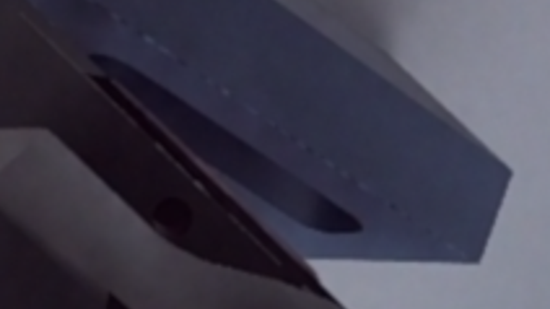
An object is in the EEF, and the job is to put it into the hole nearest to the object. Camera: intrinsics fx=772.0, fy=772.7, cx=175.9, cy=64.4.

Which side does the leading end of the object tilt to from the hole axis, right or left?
right
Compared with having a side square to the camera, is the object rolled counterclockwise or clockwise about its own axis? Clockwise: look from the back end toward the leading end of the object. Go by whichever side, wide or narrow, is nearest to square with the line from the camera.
clockwise
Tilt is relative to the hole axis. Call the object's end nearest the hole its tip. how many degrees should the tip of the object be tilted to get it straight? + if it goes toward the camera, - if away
+8°
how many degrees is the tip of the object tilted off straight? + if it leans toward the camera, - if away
-8°
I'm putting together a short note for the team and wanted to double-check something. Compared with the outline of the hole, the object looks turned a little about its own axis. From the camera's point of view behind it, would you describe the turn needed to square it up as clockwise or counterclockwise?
Clockwise
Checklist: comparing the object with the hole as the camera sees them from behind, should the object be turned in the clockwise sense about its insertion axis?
Yes
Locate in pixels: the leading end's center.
(204, 180)
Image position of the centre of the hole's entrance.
(219, 149)
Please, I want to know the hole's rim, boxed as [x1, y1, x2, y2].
[78, 53, 362, 234]
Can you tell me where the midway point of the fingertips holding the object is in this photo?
(112, 287)
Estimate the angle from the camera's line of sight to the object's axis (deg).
68
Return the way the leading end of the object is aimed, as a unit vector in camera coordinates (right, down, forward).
[0.59, -0.66, 0.46]
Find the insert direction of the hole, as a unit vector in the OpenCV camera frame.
[0.47, -0.80, 0.36]
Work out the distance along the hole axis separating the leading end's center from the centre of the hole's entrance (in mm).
8.5
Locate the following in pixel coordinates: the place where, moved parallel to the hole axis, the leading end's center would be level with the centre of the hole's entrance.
(220, 150)
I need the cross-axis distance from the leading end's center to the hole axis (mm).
0.3
